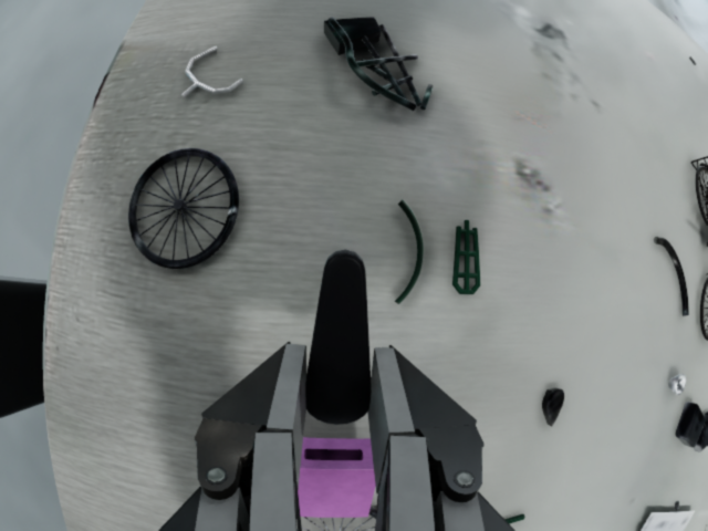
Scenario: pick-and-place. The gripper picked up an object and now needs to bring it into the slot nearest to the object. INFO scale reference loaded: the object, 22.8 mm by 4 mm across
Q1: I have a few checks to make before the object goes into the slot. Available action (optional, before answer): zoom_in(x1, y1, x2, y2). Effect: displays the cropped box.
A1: zoom_in(190, 100, 620, 530)
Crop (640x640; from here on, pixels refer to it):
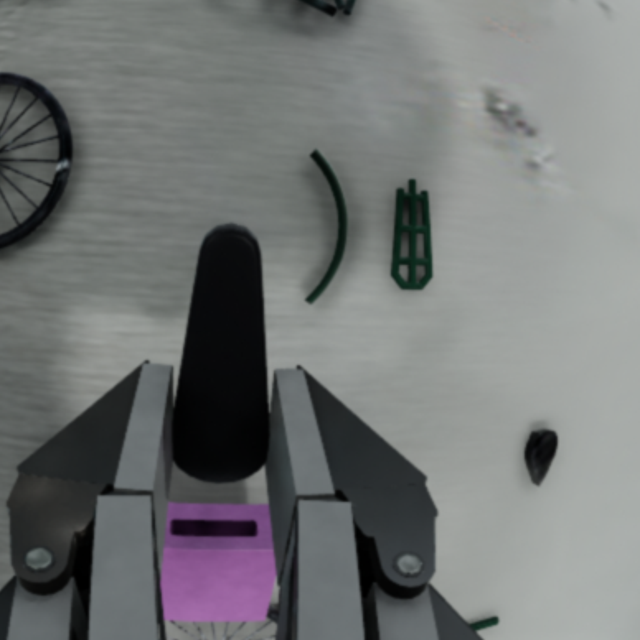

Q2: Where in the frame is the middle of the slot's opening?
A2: [214, 528]

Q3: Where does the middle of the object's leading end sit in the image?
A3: [218, 479]

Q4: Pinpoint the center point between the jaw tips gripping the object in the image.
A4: [220, 419]

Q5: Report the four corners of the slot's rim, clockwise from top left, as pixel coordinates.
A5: [170, 518], [256, 520], [258, 536], [169, 535]

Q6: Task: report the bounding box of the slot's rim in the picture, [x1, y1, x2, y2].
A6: [169, 518, 258, 536]

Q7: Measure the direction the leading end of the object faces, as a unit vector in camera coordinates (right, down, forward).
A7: [-0.06, 0.92, 0.39]

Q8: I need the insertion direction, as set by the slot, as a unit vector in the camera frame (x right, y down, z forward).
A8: [-0.08, 0.94, 0.32]

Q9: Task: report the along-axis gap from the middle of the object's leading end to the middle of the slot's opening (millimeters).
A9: 29

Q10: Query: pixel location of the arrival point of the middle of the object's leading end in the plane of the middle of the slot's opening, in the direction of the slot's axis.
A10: [212, 549]

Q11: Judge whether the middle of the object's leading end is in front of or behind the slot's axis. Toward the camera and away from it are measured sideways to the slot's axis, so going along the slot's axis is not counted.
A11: In front

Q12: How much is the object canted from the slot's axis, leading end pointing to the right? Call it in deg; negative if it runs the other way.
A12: 1

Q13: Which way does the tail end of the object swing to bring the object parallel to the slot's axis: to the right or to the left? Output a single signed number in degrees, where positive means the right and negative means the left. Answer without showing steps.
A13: 1

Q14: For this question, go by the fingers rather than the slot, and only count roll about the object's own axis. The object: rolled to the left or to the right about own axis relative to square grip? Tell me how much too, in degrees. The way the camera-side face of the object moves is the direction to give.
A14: 1° left

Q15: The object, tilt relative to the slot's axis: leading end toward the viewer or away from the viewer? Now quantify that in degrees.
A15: 4° away

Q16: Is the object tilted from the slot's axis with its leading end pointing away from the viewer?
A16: Yes
